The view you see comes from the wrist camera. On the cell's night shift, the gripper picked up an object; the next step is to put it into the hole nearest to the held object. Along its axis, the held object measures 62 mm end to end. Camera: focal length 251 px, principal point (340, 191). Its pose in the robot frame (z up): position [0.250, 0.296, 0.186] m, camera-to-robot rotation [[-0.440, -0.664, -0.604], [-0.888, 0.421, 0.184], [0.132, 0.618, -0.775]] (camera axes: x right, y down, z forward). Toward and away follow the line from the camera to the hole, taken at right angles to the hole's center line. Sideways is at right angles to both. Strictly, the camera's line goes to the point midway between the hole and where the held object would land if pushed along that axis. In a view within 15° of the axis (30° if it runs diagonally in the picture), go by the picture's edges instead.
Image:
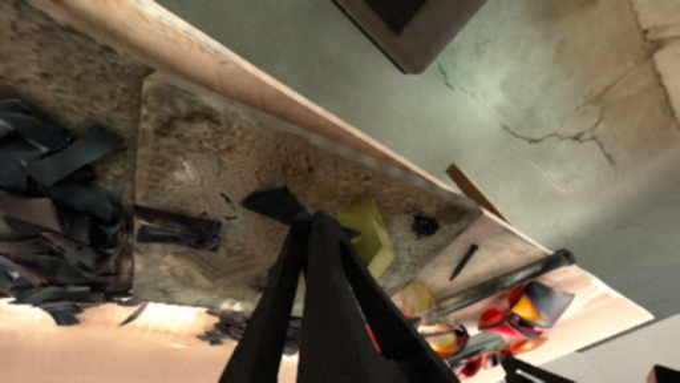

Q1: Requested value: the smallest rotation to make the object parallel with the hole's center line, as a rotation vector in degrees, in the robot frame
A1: [5, -13, -10]

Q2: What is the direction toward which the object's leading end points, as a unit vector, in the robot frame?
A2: [-0.96, -0.18, -0.22]

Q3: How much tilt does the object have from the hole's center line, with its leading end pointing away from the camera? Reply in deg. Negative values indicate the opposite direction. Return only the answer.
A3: -17

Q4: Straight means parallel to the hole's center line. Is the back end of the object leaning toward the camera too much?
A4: No

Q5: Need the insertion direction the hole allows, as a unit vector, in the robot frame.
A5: [-0.90, 0.00, -0.43]

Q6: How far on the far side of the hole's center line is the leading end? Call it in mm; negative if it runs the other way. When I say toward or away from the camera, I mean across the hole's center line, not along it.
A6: 0.4

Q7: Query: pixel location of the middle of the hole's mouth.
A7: (350, 242)

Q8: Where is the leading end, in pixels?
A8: (347, 240)

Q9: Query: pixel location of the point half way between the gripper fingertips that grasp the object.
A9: (313, 222)

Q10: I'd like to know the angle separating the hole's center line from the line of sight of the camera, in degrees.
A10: 20°

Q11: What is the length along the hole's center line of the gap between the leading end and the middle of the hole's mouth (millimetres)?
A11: 3.4 mm

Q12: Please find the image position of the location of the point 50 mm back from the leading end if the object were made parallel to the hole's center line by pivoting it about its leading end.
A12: (303, 218)

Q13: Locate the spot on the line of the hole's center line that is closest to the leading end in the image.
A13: (348, 241)

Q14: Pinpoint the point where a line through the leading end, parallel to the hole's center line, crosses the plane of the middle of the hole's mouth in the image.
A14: (349, 241)

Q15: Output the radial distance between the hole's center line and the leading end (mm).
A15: 0.4 mm
